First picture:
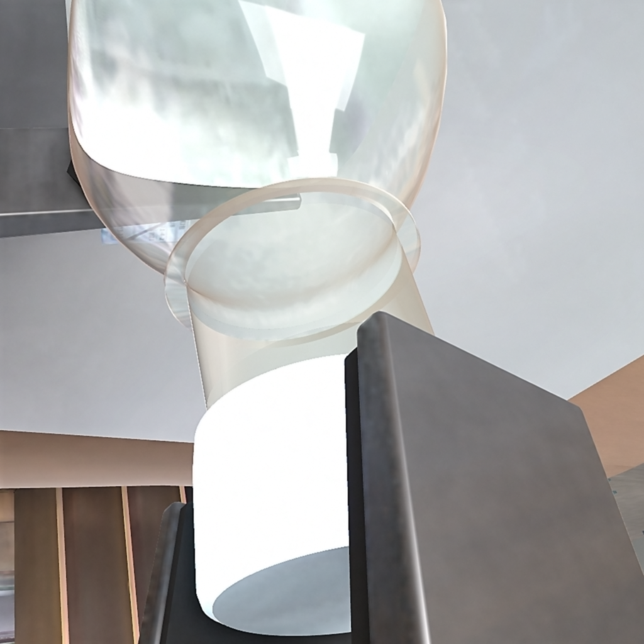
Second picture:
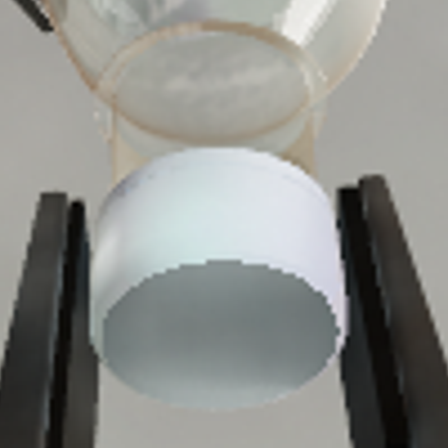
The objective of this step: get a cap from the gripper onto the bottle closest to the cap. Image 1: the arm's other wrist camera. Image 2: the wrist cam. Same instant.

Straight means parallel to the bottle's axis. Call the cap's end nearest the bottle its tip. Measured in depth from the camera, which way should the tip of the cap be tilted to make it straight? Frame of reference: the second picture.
Toward the camera

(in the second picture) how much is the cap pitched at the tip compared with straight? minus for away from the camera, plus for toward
-7.6°

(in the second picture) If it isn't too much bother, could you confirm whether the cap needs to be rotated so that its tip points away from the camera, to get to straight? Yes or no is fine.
No
